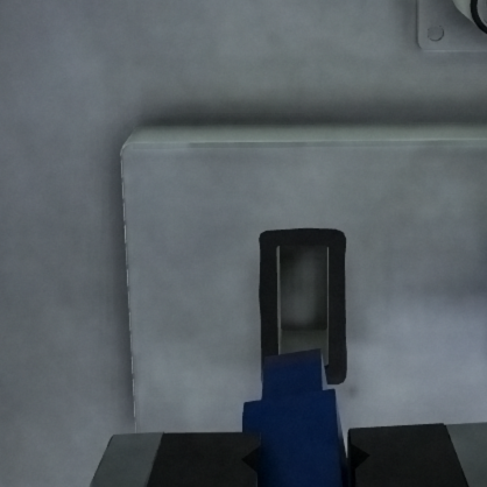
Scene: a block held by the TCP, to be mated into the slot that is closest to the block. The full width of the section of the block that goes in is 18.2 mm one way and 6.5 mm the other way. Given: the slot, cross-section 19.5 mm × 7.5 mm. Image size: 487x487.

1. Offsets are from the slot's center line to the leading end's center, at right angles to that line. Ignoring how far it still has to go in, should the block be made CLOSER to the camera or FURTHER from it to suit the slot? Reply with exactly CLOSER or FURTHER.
CLOSER
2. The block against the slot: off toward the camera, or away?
away
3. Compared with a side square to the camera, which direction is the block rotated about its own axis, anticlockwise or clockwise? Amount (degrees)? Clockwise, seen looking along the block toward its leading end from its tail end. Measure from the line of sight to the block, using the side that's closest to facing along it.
anticlockwise, 9°
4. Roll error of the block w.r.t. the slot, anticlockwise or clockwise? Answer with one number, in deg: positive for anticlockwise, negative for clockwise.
9
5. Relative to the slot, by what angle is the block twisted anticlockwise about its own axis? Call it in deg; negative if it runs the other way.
9
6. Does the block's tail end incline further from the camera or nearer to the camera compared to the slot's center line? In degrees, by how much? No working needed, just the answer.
further, 1°
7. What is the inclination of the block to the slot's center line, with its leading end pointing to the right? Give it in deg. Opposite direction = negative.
0
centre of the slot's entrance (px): [302, 308]
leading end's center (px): [305, 421]
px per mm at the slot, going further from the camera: 6.4
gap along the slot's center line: 23 mm
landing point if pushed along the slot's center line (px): [306, 320]
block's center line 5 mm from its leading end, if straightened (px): [305, 450]
